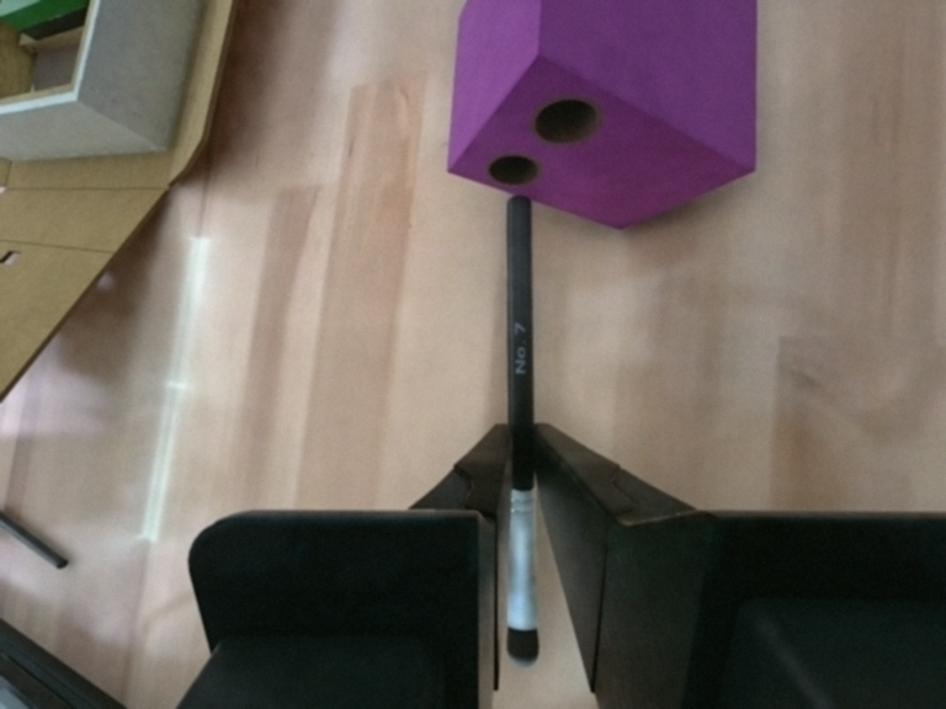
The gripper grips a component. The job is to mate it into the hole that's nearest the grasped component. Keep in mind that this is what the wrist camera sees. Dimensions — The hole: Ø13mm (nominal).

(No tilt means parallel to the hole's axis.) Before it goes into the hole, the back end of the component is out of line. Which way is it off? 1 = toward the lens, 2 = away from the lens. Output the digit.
2
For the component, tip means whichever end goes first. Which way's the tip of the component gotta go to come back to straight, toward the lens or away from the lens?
Away
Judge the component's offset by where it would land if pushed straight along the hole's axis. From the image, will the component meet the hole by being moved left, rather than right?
Yes
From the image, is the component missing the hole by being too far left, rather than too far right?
No
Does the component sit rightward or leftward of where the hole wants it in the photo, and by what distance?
Rightward, 2 mm
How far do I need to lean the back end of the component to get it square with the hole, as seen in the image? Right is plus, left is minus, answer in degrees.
-4.3°
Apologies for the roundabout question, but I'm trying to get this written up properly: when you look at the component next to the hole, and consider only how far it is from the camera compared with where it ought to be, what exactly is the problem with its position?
It's too far from the camera
